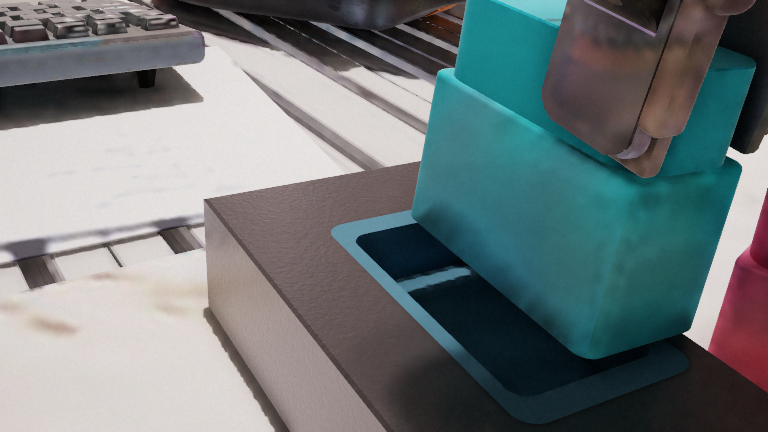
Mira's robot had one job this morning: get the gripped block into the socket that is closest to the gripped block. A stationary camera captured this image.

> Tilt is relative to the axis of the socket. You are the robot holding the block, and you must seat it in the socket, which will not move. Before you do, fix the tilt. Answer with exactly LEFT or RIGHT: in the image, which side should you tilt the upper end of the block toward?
LEFT

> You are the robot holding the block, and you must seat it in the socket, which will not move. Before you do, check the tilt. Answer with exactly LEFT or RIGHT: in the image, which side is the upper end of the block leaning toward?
RIGHT

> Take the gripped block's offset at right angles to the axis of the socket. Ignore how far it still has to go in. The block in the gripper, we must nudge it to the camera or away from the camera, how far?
To the camera, 6.4 mm.

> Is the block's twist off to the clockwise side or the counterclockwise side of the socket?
counterclockwise

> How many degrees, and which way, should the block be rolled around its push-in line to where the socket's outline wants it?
2° clockwise.

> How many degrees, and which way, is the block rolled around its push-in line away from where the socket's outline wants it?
2° counterclockwise.

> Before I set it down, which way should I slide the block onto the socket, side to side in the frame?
Left

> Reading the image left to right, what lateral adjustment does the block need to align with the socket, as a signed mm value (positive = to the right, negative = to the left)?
-10.1 mm
